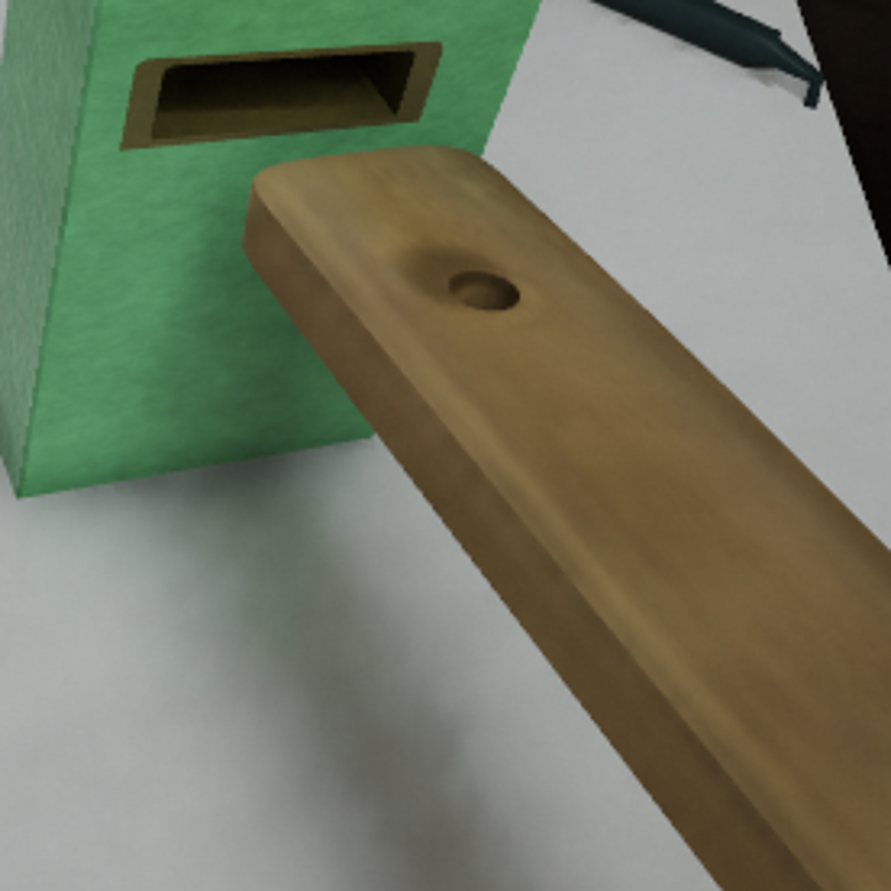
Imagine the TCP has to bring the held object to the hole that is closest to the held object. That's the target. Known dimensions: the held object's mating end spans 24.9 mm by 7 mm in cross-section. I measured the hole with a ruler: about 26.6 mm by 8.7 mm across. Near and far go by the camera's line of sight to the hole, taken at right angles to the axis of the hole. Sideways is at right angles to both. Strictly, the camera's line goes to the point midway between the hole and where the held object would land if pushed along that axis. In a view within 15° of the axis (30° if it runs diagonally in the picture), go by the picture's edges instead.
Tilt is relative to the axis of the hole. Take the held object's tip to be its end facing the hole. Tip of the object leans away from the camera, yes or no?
Yes
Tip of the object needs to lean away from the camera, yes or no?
No
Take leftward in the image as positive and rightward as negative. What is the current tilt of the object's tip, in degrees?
6°
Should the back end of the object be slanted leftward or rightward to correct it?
It should be slanted leftward.
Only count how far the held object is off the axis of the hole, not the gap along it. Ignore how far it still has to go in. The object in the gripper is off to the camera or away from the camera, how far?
Away from the camera, 4.8 mm.
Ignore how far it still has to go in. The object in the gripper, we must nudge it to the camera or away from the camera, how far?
To the camera, 4.8 mm.
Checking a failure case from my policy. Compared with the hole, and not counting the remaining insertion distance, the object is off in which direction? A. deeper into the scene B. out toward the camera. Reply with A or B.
A
